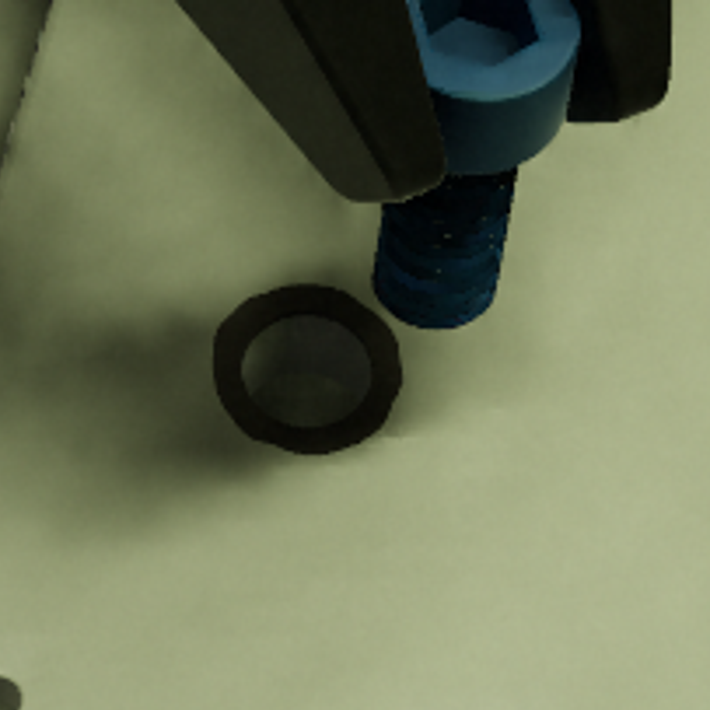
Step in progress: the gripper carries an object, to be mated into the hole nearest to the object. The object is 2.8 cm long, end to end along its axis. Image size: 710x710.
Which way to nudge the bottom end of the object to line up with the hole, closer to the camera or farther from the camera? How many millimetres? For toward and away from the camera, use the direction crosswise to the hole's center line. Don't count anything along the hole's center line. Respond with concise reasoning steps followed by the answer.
Lower end at (434, 284), hole at (307, 368)
Gap along the axis ≈ 12.3 mm
Pushed straight in, it lands at (426, 364)
Its miss has a component of 13.0 px farther from the camera
Scale that way ≈ 13.38 px/mm
Offset = 13.0 / 13.38 = 1.0 mm
Answer: Closer, 1.0 mm

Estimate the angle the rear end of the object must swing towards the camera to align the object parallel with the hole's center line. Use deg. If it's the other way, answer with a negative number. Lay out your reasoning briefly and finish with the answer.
If it were straight, the object would be seen about 26° from end-on
It's seen about 37° from end-on
Its rear end leans 37 - 26 = 11° farther from the camera, so its lower end points closer to the camera
Answer: 11

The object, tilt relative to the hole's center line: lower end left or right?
Left
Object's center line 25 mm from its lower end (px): (473, 50)
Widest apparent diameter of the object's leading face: 125 px
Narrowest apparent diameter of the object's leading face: 100 px
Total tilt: 11°
